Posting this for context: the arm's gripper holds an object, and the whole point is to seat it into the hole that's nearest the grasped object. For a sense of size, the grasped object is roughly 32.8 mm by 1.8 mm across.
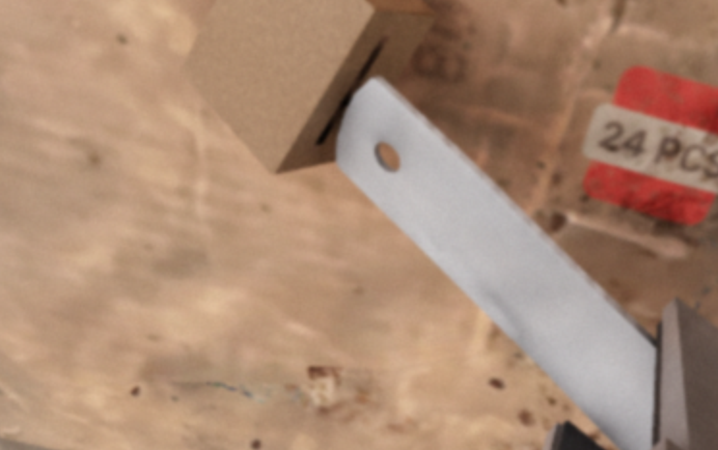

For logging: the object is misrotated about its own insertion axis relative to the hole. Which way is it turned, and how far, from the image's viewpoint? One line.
counterclockwise 20.0 degrees
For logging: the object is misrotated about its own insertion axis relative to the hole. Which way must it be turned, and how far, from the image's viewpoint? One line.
clockwise 20.0 degrees
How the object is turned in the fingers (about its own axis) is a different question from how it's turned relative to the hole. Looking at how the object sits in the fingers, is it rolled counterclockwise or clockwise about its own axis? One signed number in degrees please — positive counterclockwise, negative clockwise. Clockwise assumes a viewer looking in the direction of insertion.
19.7
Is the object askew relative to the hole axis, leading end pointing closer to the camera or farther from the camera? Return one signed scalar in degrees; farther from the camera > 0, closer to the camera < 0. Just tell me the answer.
-5.2
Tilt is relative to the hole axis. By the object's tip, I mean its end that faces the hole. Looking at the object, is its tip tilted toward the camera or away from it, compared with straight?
toward
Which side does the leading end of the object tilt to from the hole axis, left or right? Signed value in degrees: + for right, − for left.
-0.8
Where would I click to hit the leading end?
(347, 112)
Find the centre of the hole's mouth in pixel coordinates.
(351, 92)
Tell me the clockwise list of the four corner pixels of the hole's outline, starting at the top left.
(382, 36), (390, 36), (322, 144), (313, 145)
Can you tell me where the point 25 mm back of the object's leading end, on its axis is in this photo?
(419, 183)
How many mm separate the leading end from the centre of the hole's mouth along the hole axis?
3.2 mm
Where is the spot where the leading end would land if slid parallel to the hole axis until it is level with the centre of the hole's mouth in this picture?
(339, 103)
